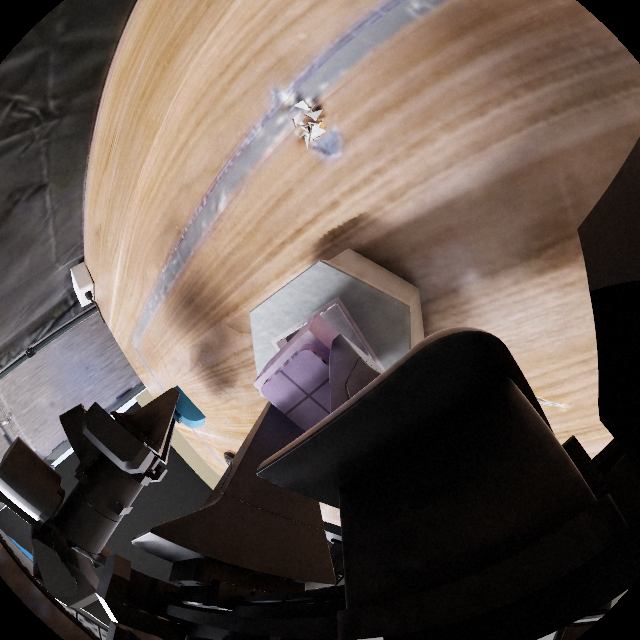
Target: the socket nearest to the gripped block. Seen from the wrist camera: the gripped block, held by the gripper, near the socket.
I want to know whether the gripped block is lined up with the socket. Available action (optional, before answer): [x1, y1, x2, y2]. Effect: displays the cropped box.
[250, 210, 460, 420]
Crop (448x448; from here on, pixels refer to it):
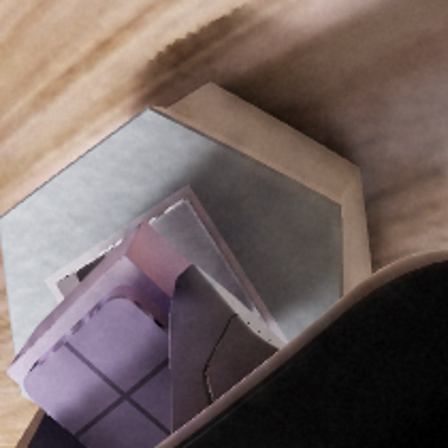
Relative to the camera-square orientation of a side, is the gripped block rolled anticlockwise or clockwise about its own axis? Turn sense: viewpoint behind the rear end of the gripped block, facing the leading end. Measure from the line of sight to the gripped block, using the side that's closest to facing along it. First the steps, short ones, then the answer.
Across its leading end, its midline runs from (87, 274) to (204, 381)
Square to the camera, that would run from (70, 304) to (225, 354)
So it's rolled about 27° clockwise
Final answer: Clockwise
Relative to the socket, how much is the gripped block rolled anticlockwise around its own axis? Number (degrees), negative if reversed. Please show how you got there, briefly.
Across its leading end, its midline runs from (87, 274) to (204, 381)
Matched to the socket, that would run from (99, 265) to (193, 388)
So it's rolled about 11° anticlockwise
Final answer: 11
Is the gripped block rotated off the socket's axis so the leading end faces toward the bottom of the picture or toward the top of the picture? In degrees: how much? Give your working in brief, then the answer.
Leading end at (147, 329)
20 mm back along its center line: (130, 384)
If it were straight, that would be at (112, 367)
The difference has a component of 15.6 px toward the bottom of the picture
At about 5.57 px/mm, that's 15.6 / 5.57 = 2.8 mm
Its rear end leans asin(2.8 / 20) = 8° that way, so its leading end points toward the top of the picture
Final answer: Up, 8°
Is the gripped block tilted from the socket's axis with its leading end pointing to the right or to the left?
Left
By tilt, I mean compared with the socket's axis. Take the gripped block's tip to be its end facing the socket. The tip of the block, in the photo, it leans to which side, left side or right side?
left
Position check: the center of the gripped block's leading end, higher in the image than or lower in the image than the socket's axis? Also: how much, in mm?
Lower, 1.4 mm
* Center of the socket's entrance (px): (162, 313)
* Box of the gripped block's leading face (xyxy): [38, 218, 263, 423]
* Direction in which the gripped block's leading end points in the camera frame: [0.14, -0.30, 0.94]
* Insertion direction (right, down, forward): [0.29, -0.16, 0.94]
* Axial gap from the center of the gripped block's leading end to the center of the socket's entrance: 6.5 mm
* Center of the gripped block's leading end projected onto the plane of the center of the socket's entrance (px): (157, 320)
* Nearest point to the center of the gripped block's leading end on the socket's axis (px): (153, 323)
